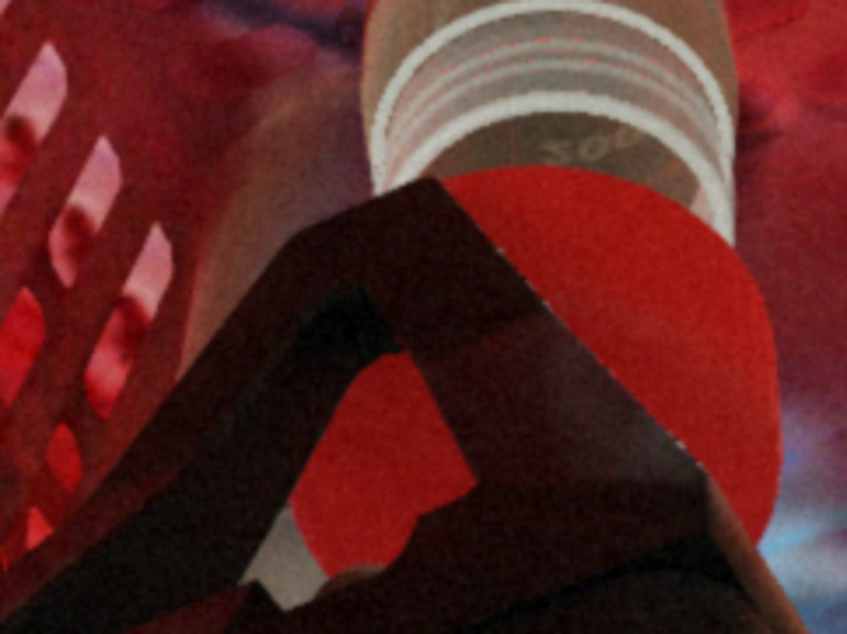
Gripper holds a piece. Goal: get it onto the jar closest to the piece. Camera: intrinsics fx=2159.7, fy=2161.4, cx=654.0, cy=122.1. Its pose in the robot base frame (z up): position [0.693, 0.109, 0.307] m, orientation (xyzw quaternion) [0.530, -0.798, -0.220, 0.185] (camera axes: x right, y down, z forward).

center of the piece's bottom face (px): x=535, y=362
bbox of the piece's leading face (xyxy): [295, 165, 773, 536]
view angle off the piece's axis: 39°
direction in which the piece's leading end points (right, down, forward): [-0.04, -0.55, 0.84]
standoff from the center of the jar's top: 17.4 mm
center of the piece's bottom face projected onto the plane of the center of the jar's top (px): x=532, y=246

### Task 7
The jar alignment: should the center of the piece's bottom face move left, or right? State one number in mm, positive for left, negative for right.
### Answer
-2.3

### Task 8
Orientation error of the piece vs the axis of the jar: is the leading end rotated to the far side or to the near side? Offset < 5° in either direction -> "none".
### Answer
none

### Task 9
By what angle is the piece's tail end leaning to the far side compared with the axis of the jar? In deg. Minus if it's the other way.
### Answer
0

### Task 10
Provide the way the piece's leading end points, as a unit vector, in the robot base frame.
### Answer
[-0.01, -0.02, -1.00]

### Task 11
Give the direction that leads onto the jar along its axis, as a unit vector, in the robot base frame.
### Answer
[0.00, 0.00, -1.00]

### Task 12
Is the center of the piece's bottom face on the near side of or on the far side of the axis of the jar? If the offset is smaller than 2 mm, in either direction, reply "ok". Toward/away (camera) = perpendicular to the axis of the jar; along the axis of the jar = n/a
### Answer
ok

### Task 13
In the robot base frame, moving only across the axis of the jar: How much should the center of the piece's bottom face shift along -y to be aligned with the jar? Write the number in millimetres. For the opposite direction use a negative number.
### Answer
2.0
